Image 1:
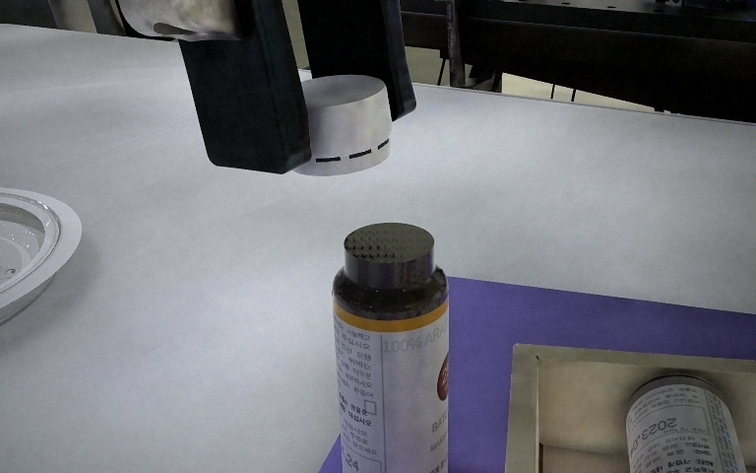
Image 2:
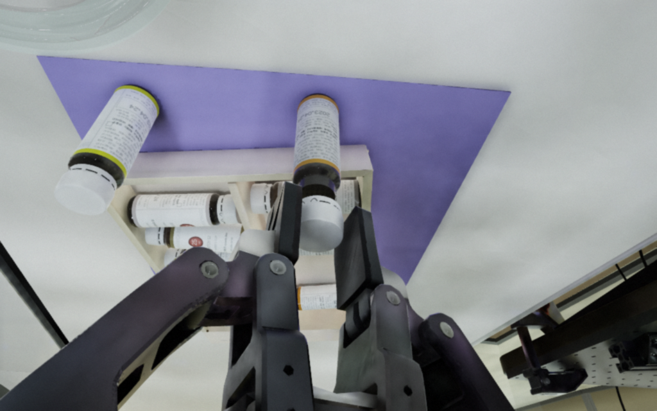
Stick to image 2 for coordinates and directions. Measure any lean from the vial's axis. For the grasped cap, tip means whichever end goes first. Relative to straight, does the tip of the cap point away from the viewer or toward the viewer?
away
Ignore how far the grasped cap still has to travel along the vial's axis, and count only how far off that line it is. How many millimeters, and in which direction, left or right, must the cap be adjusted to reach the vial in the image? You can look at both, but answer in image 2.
1 mm, left
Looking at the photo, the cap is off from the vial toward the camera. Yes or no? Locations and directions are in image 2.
Yes
